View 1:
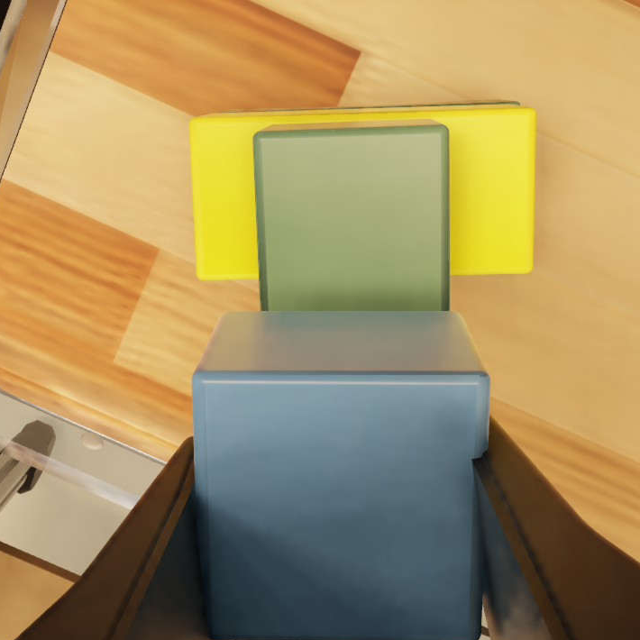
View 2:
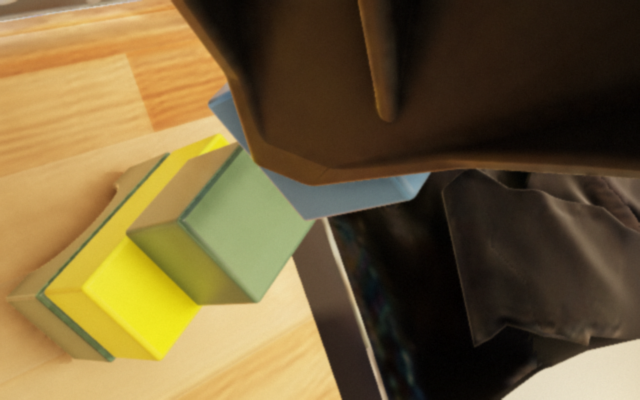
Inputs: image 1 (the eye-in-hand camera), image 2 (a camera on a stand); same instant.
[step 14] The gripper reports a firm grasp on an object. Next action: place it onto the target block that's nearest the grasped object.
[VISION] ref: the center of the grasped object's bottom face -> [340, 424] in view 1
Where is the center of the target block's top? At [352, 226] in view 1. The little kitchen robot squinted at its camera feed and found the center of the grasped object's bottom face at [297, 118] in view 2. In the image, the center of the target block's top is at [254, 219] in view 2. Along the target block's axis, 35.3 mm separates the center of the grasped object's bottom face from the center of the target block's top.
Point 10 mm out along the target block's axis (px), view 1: [352, 235]
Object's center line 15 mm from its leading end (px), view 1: [340, 465]
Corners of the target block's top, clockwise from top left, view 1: [250, 131], [450, 123], [451, 319], [259, 324]
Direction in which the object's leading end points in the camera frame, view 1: [0.05, -0.26, 0.96]
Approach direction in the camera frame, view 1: [0.06, -0.24, 0.97]
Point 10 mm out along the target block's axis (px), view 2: [278, 214]
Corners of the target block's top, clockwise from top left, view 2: [248, 135], [319, 218], [260, 305], [176, 220]
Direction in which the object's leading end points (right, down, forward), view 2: [-0.62, 0.15, 0.77]
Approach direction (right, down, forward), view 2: [-0.64, 0.14, 0.76]
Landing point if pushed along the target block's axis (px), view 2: [203, 153]
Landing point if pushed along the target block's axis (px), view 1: [342, 356]

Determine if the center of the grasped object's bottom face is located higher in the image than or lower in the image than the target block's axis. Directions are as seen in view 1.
Lower

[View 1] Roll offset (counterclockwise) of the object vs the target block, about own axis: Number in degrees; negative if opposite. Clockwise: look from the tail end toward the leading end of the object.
-1.6

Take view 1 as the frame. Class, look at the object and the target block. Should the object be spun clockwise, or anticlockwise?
anticlockwise

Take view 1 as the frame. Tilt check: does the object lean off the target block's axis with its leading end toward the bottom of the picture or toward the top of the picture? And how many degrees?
0.9° up

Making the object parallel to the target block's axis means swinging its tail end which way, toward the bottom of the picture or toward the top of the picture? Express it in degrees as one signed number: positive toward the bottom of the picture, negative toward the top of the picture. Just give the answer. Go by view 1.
-0.9
